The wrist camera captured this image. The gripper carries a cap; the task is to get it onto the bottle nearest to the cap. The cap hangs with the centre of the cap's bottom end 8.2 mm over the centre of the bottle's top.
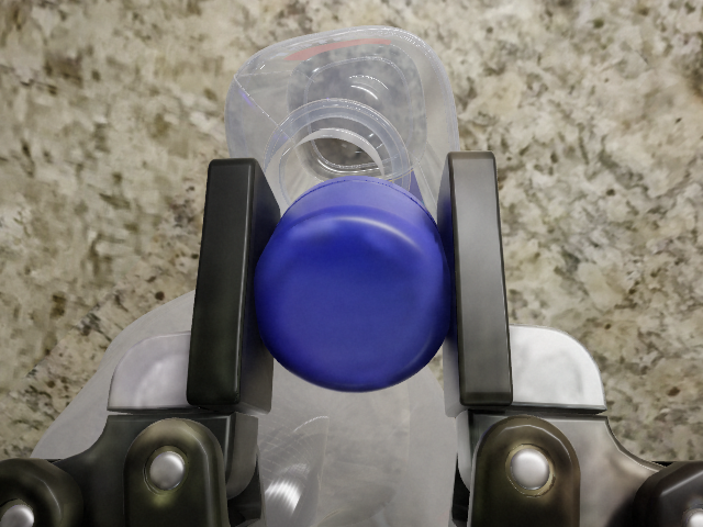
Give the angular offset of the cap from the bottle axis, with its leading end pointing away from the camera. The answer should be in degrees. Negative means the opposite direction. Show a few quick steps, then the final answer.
If it were straight, the cap would be seen about 20° from end-on
It's seen about 21° from end-on
Its back end leans 21 - 20 = 1° away from the camera, so its leading end points towards the camera
So: -1

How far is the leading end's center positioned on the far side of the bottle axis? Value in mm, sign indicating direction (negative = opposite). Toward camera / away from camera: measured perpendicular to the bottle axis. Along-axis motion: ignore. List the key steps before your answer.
Leading end at (357, 260), bottle at (328, 195)
Gap along the axis ≈ 8.2 mm
Pushed straight on, it lands at (358, 246)
Its miss has a component of 43.0 px away from the camera
Scale that way ≈ 5.01 px/mm
Offset = 43.0 / 5.01 = 8.6 mm
So: +8.6

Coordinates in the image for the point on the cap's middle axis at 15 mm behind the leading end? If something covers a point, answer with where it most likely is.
(352, 293)

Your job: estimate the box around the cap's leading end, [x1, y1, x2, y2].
[271, 174, 443, 336]

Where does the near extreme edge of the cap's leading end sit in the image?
(376, 177)

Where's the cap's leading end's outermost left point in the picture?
(272, 241)

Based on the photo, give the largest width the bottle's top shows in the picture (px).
135

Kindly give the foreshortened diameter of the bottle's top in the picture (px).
130

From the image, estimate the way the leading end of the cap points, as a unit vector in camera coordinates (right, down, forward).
[0.06, -0.35, 0.93]

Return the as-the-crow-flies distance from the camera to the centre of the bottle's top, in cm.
10.6 cm

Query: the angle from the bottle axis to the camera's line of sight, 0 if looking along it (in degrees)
14

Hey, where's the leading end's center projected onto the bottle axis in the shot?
(324, 206)
